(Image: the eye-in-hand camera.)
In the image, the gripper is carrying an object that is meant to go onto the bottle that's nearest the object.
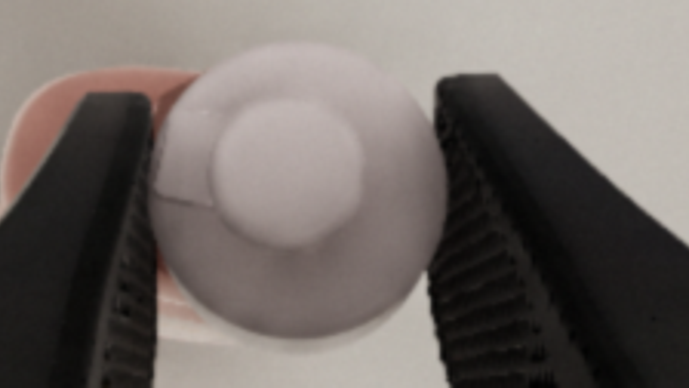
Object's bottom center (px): x=295, y=215
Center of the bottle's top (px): x=242, y=157
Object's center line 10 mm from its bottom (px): x=296, y=192
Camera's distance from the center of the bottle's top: 13.1 cm
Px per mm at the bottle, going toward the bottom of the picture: 10.1
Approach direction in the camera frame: [-0.17, 0.31, 0.94]
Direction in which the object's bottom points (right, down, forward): [0.00, 0.39, 0.92]

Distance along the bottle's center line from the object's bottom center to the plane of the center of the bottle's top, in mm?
Hard to tell when looking along the axis: about 0 to 9 mm. A look from the side would settle it.
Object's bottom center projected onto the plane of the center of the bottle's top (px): x=283, y=222

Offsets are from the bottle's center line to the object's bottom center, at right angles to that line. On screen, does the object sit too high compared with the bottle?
No

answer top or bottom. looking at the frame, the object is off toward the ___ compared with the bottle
bottom

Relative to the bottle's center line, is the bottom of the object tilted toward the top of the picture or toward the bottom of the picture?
Down

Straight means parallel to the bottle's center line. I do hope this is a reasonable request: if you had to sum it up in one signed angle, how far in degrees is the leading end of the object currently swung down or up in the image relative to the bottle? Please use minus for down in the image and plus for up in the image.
-5°

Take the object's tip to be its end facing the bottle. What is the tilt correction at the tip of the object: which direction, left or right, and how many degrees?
Left, 10°

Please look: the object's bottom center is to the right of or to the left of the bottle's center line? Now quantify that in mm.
Right, 4.2 mm

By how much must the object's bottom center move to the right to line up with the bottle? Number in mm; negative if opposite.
-4.2
